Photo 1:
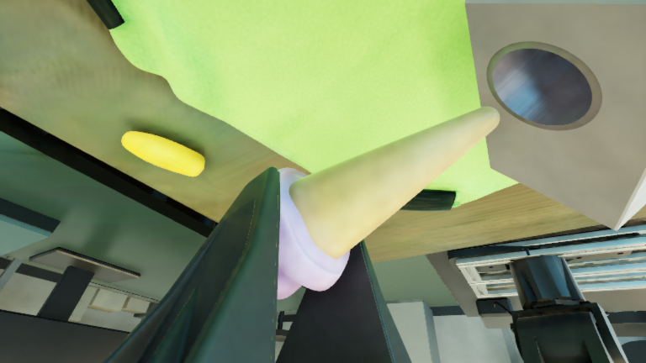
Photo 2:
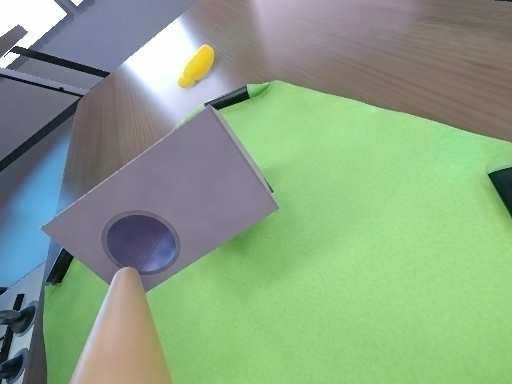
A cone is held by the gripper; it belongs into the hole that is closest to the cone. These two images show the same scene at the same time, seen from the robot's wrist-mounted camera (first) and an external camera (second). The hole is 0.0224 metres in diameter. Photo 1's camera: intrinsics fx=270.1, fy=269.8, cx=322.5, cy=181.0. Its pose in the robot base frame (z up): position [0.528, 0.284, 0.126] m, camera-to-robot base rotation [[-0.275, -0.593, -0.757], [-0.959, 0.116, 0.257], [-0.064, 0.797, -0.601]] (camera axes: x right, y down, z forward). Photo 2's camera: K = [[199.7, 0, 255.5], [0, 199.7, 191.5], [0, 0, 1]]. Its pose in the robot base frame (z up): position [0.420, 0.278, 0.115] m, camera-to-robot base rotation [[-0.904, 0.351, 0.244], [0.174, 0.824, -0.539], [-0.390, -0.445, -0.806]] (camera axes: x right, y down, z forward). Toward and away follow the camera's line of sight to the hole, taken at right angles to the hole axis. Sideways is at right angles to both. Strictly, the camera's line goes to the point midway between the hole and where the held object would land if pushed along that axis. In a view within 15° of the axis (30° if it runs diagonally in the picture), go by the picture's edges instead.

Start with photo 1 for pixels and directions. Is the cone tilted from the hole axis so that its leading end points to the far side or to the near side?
Near side
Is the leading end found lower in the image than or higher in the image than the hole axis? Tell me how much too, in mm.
Higher, 2.1 mm
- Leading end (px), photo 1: (497, 111)
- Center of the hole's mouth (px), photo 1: (535, 89)
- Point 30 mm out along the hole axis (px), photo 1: (443, 175)
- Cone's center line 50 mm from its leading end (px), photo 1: (334, 207)
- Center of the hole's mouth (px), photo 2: (141, 244)
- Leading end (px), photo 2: (126, 269)
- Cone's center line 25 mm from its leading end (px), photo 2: (120, 366)
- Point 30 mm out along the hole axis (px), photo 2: (75, 327)
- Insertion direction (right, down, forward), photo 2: [-0.09, -0.31, 0.94]
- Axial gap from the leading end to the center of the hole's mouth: 10.1 mm
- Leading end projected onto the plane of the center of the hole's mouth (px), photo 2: (141, 249)
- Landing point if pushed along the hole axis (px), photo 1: (528, 83)
